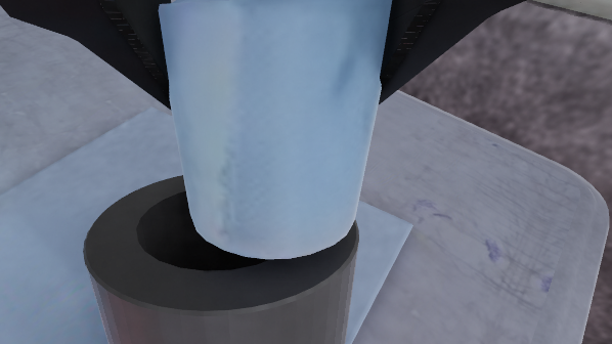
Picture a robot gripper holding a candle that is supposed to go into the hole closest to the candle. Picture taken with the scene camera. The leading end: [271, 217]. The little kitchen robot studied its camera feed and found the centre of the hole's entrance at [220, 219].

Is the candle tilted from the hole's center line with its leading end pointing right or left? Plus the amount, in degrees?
0 degrees
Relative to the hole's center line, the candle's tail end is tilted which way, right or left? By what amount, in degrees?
0 degrees
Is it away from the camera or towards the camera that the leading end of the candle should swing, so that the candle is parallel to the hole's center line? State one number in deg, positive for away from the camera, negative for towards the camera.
0
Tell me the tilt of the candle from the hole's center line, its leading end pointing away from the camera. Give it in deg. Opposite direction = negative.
0
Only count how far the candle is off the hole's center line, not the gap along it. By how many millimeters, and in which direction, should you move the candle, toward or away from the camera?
6.2 mm away from the camera
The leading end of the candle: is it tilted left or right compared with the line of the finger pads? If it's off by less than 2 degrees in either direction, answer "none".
none
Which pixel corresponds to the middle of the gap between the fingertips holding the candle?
[272, 97]
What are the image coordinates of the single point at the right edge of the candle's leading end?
[350, 214]
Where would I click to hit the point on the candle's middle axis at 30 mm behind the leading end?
[272, 66]
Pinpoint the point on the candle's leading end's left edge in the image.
[193, 219]
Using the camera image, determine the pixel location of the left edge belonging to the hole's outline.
[137, 222]
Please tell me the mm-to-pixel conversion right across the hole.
4.3
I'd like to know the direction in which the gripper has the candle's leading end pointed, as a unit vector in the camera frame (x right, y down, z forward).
[0.05, 0.87, 0.49]
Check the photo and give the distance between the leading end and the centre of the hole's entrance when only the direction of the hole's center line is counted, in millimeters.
3.7 mm
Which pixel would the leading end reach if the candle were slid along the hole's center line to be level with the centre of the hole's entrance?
[271, 232]
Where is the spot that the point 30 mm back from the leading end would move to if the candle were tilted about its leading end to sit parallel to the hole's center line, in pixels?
[271, 66]
